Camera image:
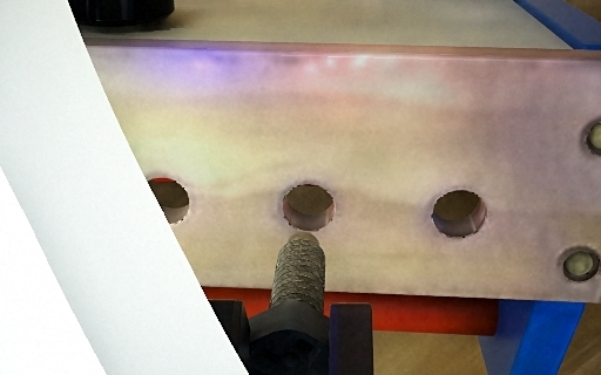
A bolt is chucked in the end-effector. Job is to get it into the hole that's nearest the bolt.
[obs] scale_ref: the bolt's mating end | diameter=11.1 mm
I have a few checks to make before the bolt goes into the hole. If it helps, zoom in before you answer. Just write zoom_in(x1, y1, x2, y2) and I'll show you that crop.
zoom_in(160, 120, 400, 360)
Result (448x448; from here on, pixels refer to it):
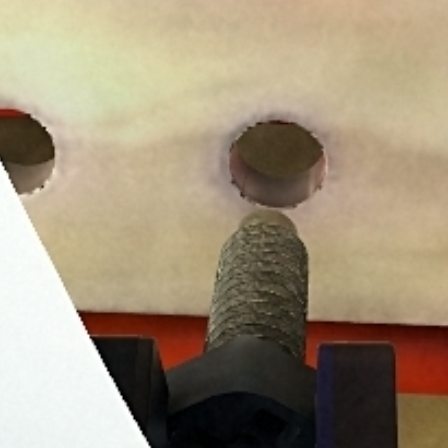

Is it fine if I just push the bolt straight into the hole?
No. Tilt the bolt's rear end 2 degrees to the far side, pivoting on its leading end. Then slide it straight in.

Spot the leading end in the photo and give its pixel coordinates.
[267, 235]

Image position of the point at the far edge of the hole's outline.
[272, 208]

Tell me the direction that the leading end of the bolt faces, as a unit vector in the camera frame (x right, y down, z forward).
[0.05, -0.37, 0.93]

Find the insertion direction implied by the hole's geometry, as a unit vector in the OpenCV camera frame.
[0.06, -0.41, 0.91]

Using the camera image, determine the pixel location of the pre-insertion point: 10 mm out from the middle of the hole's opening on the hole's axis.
[273, 196]

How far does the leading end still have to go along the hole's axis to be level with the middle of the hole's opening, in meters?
0.022 m

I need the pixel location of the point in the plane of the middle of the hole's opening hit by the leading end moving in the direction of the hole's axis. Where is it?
[276, 163]

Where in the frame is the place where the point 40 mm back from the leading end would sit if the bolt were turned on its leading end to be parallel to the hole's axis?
[244, 420]
